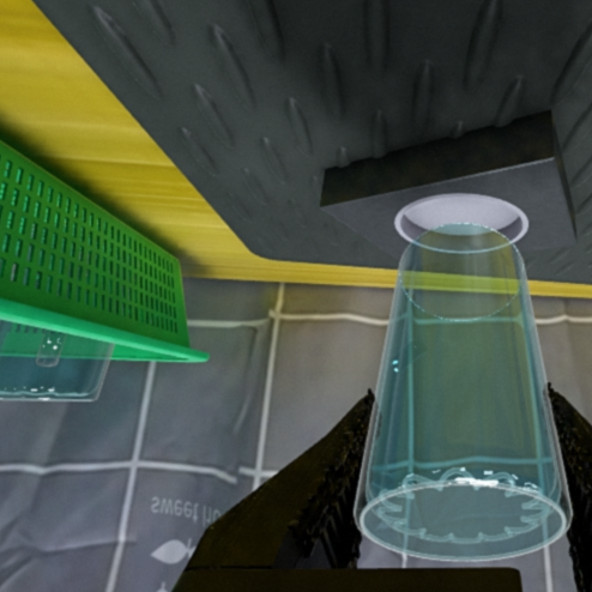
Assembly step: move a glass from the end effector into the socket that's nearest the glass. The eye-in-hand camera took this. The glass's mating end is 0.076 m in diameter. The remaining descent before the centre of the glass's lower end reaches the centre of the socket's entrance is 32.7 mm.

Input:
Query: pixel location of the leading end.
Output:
(461, 276)
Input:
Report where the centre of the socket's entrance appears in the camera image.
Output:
(461, 228)
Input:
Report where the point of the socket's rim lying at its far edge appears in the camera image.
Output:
(461, 251)
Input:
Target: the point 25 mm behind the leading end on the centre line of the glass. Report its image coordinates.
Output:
(461, 304)
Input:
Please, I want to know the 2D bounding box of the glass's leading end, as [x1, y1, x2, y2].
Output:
[398, 221, 524, 321]
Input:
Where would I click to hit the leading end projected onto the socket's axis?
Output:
(460, 277)
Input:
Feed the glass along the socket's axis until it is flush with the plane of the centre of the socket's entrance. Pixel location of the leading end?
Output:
(462, 227)
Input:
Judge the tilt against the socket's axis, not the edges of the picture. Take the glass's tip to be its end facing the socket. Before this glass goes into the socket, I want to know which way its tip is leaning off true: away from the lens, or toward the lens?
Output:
Away from the lens
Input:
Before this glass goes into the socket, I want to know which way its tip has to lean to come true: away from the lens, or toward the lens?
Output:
Toward the lens
